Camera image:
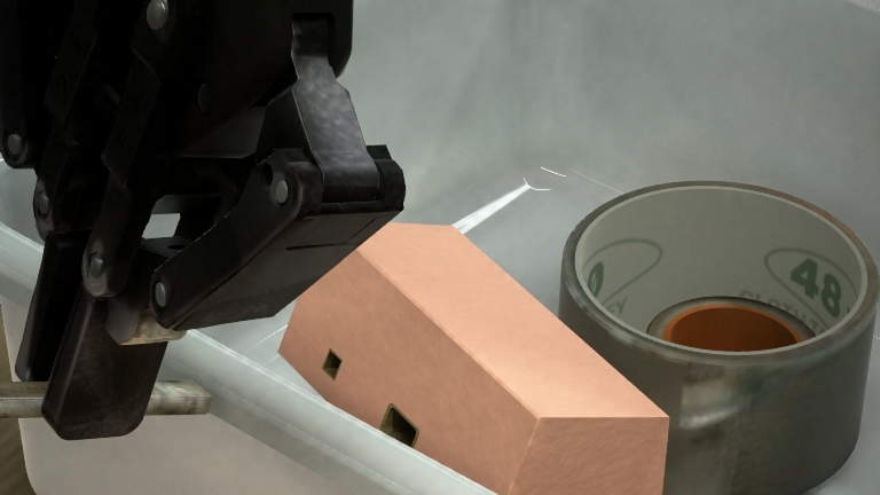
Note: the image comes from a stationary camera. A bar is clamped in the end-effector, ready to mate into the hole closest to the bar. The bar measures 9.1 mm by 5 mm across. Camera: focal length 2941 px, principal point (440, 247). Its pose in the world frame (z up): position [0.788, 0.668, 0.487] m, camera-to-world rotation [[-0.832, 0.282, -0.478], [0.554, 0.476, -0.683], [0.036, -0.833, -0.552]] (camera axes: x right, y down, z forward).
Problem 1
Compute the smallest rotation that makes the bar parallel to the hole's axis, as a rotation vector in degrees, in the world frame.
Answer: [0, -1, 0]
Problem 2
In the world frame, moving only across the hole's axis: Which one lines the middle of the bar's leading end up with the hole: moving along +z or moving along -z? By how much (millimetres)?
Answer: -z, 8.5 mm
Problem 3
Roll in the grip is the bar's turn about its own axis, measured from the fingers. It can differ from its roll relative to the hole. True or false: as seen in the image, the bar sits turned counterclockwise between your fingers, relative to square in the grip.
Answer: True
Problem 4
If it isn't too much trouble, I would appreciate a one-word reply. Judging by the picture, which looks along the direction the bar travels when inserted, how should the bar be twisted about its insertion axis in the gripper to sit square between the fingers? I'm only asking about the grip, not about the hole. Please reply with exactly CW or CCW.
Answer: CW
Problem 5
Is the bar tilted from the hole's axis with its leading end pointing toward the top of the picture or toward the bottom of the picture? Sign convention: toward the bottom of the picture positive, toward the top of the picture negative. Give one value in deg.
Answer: -1
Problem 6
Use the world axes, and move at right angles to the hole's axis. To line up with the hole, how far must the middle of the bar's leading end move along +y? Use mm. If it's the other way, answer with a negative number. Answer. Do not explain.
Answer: 0.2
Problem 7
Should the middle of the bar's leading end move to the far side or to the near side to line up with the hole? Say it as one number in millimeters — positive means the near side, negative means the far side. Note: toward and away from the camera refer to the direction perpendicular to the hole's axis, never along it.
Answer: -4.5
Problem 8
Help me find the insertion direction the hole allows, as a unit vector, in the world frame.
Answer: [-0.93, 0.00, -0.36]
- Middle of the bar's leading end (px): (200, 396)
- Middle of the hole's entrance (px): (399, 430)
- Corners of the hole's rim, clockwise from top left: (391, 405), (417, 430), (407, 456), (381, 431)
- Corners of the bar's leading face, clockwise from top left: (192, 378), (214, 395), (208, 415), (187, 398)
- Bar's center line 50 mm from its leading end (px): (7, 400)
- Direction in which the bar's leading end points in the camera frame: [0.77, 0.02, 0.64]
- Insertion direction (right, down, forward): [0.76, 0.04, 0.64]
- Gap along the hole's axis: 61.2 mm
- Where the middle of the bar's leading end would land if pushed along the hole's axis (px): (411, 397)
